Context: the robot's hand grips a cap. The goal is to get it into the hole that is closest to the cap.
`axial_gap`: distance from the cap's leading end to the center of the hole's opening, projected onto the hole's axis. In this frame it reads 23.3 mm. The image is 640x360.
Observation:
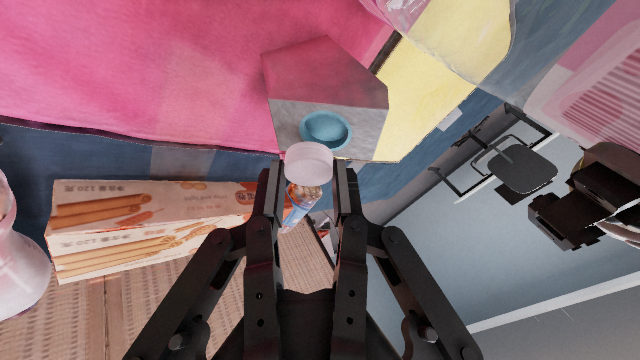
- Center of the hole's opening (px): [325, 133]
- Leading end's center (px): [309, 156]
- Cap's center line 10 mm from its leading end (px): [308, 169]
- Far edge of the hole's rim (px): [321, 148]
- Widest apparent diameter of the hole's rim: 46 px
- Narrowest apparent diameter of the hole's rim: 34 px
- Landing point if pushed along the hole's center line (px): [314, 133]
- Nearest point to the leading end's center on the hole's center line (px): [320, 156]
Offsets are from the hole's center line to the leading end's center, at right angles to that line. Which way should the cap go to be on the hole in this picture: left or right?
right
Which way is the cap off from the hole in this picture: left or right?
left
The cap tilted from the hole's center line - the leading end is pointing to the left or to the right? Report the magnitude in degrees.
Left, 8.2°
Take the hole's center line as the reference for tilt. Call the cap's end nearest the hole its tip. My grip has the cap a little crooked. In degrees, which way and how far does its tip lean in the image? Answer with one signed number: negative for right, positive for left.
8.2°
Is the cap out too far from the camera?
Yes
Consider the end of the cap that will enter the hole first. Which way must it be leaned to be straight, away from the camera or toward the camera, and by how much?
Away from the camera, 3.2°
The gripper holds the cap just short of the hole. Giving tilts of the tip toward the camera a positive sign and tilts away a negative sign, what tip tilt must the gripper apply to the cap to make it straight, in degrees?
-3.2°
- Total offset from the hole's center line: 7.9 mm
